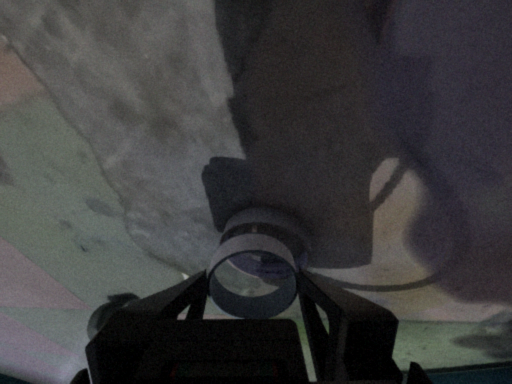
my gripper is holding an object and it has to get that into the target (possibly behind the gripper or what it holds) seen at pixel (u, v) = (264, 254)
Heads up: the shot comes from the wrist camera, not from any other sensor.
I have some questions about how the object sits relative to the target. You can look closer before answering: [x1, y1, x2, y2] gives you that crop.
[160, 200, 320, 360]
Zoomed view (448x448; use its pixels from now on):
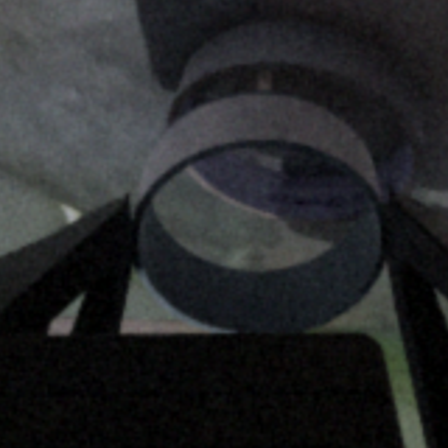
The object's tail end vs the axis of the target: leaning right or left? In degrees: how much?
right, 9°
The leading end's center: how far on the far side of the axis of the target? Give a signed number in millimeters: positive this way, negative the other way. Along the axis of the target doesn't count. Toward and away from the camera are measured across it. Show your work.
Leading end at (259, 188), target at (291, 153)
Gap along the axis ≈ 16.6 mm
Pushed straight in, it lands at (270, 137)
Its miss has a component of 11.0 px to the near side
Scale that way ≈ 2.14 px/mm
Offset = 11.0 / 2.14 = 5.1 mm
Final answer: -5.1
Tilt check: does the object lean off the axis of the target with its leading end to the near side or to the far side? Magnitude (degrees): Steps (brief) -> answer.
If it were straight, the object would be seen about 58° from end-on
It's seen about 41° from end-on
Its tail end leans 58 - 41 = 17° to the near side, so its leading end points to the far side
Final answer: far side, 17°
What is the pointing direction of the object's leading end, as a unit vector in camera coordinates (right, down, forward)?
[-0.03, -0.39, 0.92]
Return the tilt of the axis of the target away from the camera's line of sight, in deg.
55°
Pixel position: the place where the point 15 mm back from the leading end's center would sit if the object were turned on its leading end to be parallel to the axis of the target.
(247, 242)
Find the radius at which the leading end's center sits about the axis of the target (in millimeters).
8.5 mm
